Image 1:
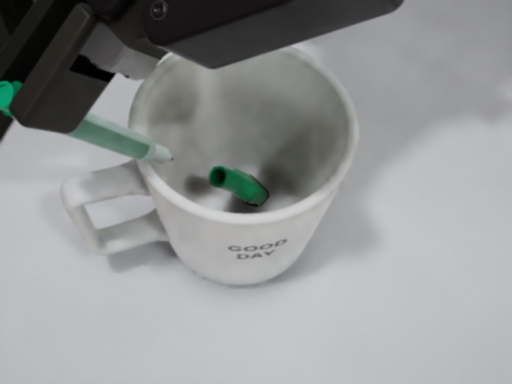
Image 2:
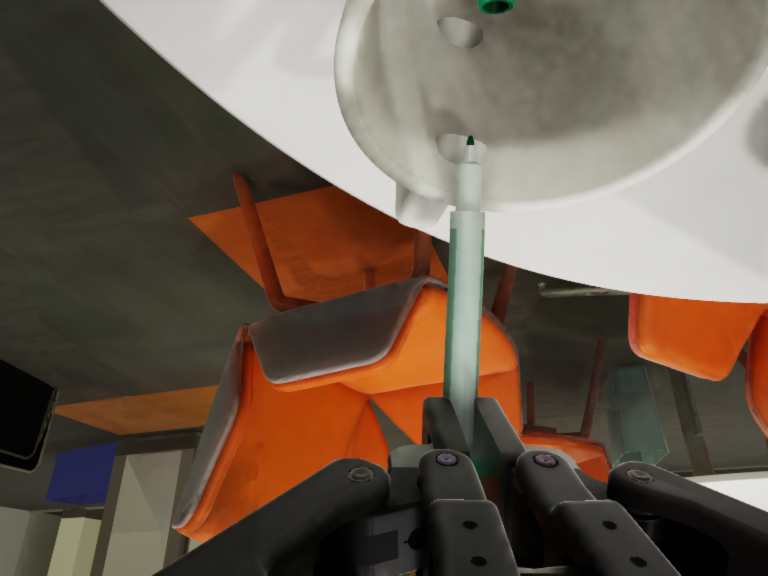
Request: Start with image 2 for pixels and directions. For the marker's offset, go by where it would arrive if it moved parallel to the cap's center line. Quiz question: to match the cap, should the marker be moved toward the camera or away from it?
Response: Toward it
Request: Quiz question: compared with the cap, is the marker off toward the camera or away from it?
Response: Away from it
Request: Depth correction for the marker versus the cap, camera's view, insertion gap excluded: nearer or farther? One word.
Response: nearer
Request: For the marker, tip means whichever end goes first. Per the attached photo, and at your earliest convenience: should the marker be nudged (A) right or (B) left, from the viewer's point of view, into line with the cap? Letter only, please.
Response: A
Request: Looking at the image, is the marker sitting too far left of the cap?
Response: Yes
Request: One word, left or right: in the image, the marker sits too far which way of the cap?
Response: left
